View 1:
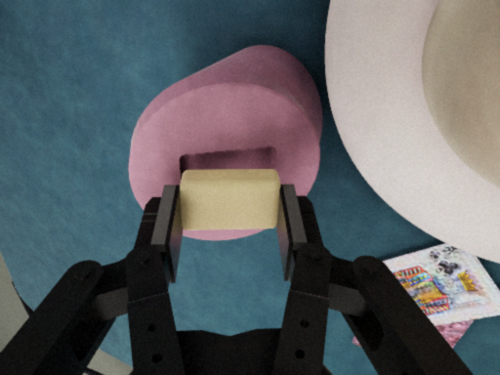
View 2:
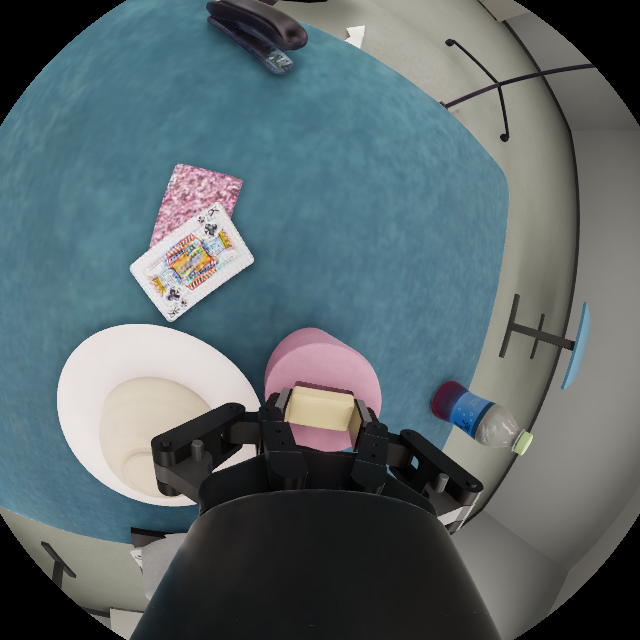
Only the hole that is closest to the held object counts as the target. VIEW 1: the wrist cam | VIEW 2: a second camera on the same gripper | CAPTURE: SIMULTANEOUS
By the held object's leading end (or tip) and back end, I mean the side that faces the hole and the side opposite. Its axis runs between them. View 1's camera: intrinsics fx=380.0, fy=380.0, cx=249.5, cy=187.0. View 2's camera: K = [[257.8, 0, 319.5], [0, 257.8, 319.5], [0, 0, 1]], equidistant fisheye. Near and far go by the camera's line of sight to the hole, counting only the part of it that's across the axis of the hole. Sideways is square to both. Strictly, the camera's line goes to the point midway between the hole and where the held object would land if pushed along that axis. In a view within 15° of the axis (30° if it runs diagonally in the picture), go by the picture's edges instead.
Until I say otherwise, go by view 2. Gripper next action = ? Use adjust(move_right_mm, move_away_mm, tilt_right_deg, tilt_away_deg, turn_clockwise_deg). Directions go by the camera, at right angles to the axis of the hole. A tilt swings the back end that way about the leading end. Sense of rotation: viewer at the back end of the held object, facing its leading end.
adjust(-0.2, 3.0, -10, -9, -1)
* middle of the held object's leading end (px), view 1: [229, 191]
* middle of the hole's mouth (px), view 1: [228, 174]
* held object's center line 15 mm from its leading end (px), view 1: [230, 208]
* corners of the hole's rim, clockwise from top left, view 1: [177, 155], [276, 145], [273, 191], [183, 201]
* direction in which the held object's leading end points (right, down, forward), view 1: [-0.05, -0.48, 0.88]
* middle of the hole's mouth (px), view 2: [321, 402]
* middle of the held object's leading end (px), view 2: [321, 403]
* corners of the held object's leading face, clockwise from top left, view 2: [293, 384], [353, 393], [346, 420], [290, 411]
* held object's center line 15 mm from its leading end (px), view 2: [320, 415]
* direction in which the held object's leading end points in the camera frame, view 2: [0.04, -0.25, 0.97]
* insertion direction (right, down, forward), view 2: [0.15, -0.05, 0.99]
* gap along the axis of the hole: 9.0 mm
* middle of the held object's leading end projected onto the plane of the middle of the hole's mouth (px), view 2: [322, 398]
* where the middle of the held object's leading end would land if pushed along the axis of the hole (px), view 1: [227, 179]

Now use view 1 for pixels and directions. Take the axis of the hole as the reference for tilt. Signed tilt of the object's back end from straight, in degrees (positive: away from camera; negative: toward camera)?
-11.6°

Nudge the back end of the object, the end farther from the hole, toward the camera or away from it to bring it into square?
Away from it
